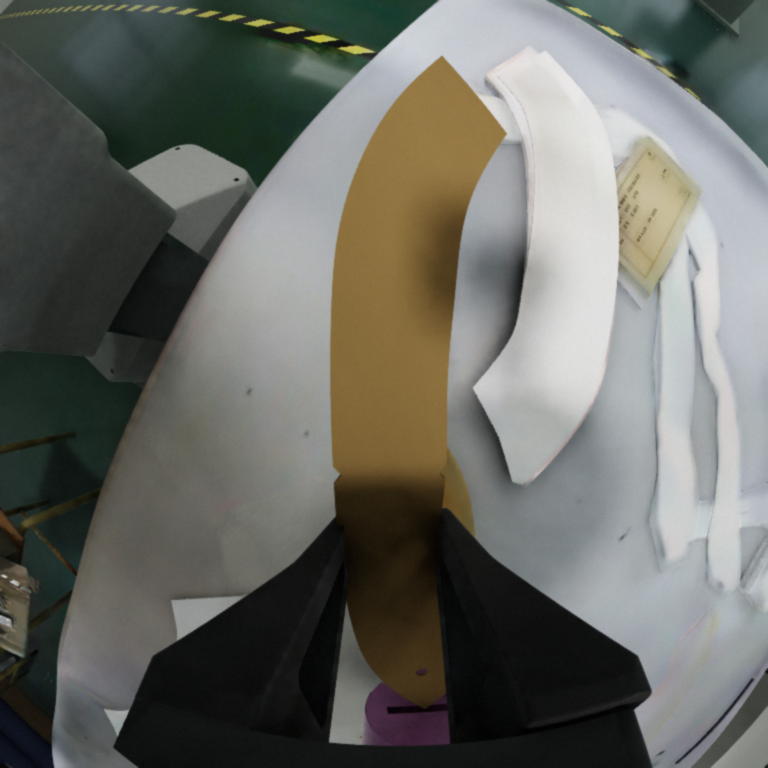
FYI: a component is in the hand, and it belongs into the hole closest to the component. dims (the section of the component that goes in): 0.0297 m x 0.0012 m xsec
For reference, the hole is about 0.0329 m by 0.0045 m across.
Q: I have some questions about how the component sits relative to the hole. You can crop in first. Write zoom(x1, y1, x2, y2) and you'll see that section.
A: zoom(290, 518, 540, 768)
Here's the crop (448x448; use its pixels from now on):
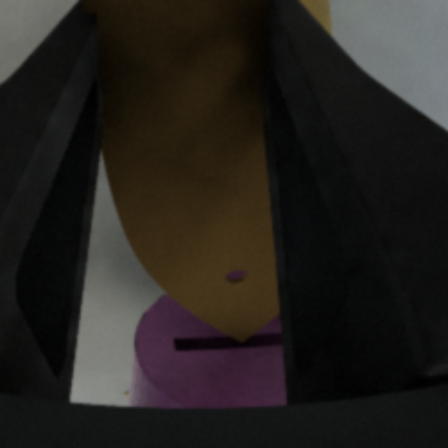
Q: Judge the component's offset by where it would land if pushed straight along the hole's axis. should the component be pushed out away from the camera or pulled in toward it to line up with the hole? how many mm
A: pushed out away from the camera, 2.9 mm
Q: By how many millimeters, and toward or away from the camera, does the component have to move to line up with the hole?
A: 2.9 mm away from the camera.
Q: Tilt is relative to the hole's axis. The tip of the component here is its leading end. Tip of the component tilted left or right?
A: Right
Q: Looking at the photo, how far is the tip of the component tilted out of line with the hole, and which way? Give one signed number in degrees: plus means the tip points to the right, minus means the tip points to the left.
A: 2.4°
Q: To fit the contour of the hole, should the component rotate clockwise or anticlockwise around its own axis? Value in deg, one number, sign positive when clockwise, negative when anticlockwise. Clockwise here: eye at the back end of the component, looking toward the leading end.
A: 0.7
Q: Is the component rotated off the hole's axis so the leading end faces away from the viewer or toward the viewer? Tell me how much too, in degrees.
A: Away, 11.1°
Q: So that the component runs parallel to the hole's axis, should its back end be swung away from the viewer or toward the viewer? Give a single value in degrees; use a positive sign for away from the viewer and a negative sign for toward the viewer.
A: 11.1
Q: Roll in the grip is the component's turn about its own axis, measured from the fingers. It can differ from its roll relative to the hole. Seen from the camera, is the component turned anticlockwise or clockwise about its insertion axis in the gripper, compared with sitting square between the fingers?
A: Anticlockwise
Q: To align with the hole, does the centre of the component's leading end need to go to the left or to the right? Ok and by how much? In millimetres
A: Right, 0.1 mm
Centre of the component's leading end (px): (241, 340)
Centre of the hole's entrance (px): (241, 341)
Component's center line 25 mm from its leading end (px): (248, 286)
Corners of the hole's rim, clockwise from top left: (173, 338), (303, 330), (308, 341), (175, 350)
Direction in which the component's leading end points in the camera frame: [0.00, 0.98, 0.18]
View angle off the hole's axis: 42.2°
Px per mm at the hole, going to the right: 4.1
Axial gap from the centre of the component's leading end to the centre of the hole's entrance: 3.5 mm
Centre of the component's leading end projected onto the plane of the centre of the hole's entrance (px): (239, 349)
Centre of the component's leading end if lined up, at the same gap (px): (243, 333)
